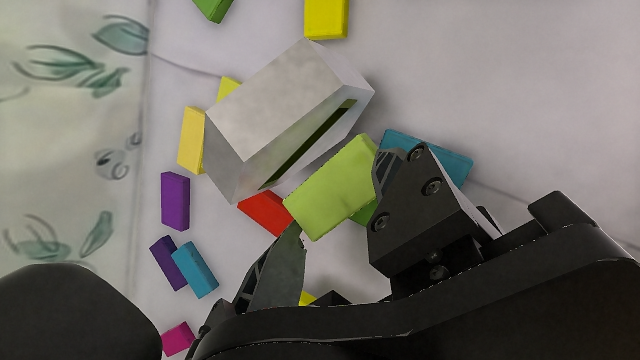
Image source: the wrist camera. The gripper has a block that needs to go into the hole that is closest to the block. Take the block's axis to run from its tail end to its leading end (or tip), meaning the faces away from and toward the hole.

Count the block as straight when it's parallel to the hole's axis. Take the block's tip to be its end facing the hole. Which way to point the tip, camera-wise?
Away from the camera.

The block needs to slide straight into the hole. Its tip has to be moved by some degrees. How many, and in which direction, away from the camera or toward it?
2 degrees, away from the camera.
